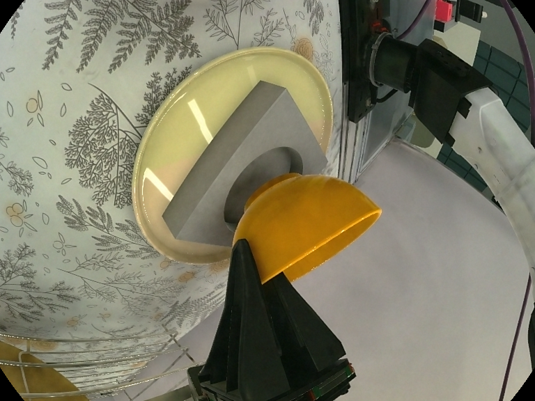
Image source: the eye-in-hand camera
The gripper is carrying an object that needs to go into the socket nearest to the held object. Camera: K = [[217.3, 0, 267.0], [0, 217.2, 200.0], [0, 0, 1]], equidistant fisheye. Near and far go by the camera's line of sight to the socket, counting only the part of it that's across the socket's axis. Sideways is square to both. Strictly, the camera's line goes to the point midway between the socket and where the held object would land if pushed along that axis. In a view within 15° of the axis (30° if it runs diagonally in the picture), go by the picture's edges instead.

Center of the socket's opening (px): [267, 194]
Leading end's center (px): [275, 197]
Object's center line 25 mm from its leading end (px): [291, 222]
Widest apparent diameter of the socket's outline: 103 px
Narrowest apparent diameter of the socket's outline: 57 px
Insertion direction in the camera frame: [-0.65, -0.55, 0.52]
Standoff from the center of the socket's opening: 10.0 mm
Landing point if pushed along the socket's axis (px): [266, 190]
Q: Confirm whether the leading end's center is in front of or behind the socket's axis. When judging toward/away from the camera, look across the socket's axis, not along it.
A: In front
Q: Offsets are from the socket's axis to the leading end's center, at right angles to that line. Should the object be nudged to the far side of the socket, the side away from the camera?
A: Yes
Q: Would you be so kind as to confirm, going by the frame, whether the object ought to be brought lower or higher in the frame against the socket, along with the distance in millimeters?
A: Lower, 1.9 mm
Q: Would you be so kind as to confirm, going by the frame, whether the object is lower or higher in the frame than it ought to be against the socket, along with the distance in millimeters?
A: Higher, 1.9 mm
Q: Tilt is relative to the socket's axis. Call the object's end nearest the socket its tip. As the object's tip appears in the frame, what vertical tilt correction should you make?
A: Tip tilted down
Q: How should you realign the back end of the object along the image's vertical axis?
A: Tilt it up
